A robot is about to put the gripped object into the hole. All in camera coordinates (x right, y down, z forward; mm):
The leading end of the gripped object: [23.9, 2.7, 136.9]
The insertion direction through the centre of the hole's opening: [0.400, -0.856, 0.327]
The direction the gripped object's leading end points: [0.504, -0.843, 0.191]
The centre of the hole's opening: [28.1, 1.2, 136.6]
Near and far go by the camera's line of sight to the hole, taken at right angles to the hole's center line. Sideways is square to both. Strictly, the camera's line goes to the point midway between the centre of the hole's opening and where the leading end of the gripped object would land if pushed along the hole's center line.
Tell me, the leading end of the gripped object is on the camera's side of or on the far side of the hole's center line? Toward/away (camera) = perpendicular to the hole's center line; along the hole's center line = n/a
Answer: far side
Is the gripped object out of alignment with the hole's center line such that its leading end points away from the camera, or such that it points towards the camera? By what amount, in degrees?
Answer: 7° towards
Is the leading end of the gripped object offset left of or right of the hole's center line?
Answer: left
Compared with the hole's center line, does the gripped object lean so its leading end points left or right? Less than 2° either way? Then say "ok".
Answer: right
